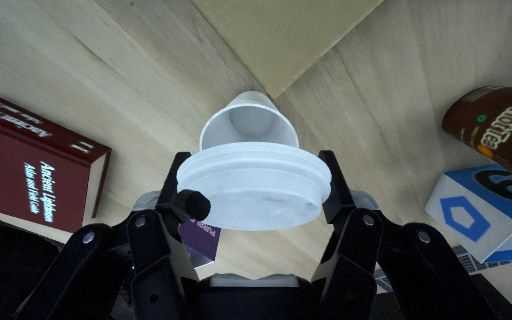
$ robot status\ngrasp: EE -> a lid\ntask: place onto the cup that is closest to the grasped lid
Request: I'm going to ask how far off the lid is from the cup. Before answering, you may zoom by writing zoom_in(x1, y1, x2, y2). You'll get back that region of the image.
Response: zoom_in(130, 40, 410, 320)
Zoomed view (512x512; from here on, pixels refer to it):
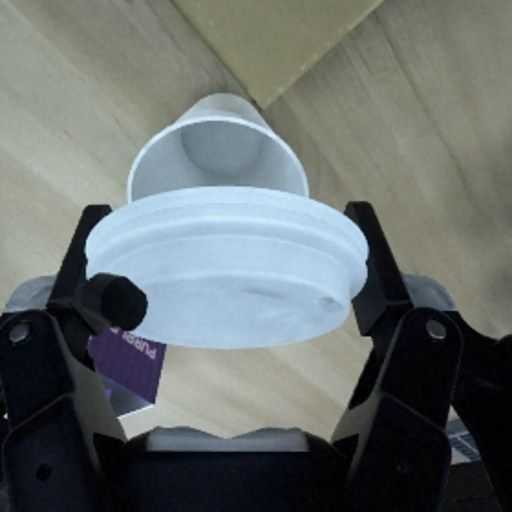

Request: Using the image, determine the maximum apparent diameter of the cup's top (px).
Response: 183 px

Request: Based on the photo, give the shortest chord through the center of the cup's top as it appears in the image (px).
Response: 155 px

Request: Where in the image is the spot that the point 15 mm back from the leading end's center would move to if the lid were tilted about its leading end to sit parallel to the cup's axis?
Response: (226, 312)

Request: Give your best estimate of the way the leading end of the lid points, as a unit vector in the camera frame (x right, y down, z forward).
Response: [0.00, -0.82, 0.57]

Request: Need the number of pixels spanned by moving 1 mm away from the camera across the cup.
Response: 2.0

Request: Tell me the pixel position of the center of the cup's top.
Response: (218, 207)

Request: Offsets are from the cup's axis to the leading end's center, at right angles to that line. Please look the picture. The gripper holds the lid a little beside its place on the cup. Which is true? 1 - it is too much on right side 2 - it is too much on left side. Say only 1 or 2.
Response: 1

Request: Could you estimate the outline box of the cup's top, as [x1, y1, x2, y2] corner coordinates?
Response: [126, 115, 309, 272]

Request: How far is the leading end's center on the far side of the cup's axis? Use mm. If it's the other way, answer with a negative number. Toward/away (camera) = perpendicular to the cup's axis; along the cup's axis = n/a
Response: -0.4

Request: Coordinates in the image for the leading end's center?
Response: (227, 273)

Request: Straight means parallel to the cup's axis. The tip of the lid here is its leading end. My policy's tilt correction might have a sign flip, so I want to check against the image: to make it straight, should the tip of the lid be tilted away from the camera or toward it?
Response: The tip should be tilted away from the camera.

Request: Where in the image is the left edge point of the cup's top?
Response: (127, 202)

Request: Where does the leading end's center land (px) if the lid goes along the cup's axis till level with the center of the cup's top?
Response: (228, 207)

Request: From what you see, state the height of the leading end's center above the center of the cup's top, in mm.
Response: 39.6 mm

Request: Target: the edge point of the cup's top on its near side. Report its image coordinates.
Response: (221, 115)

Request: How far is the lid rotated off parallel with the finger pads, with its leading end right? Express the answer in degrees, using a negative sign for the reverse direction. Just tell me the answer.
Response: 0

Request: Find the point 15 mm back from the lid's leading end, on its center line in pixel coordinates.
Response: (227, 321)
